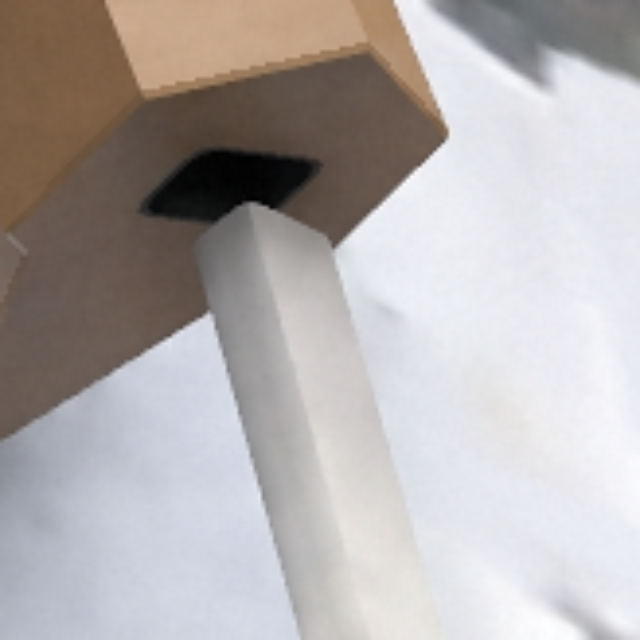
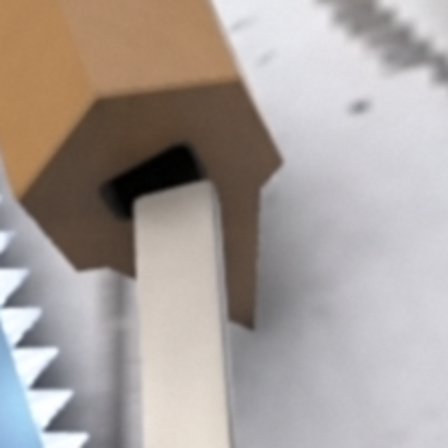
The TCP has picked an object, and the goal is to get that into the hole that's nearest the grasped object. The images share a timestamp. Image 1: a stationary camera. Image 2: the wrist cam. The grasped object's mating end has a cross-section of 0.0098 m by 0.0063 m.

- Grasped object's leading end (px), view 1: [260, 239]
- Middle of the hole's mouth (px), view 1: [230, 187]
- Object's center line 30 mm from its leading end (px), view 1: [347, 545]
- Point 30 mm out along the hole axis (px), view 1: [370, 530]
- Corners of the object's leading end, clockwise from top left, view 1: [183, 238], [244, 187], [336, 240], [275, 289]
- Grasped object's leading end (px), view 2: [176, 203]
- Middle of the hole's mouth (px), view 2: [153, 182]
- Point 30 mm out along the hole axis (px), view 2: [230, 379]
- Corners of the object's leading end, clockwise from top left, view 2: [131, 193], [212, 178], [221, 213], [142, 227]
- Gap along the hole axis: 4.0 mm
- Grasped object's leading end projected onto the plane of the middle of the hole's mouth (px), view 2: [167, 179]
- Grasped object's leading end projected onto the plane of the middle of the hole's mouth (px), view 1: [242, 194]
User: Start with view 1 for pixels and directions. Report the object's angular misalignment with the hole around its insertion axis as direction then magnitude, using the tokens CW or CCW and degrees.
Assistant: CW 11
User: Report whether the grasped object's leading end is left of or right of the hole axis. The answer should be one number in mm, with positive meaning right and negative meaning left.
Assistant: 0.6
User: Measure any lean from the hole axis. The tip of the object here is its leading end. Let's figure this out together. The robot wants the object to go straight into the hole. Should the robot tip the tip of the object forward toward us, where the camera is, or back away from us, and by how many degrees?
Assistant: Forward toward us, 13 degrees.
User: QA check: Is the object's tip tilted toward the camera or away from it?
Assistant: The tip is tilted 13° away from the camera.
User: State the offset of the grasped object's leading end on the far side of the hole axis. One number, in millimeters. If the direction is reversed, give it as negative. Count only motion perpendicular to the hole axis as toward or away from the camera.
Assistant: 1.6
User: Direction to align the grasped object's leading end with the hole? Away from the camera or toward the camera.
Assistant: Toward
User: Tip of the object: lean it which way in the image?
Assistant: Left
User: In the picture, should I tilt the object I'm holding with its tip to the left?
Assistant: Yes
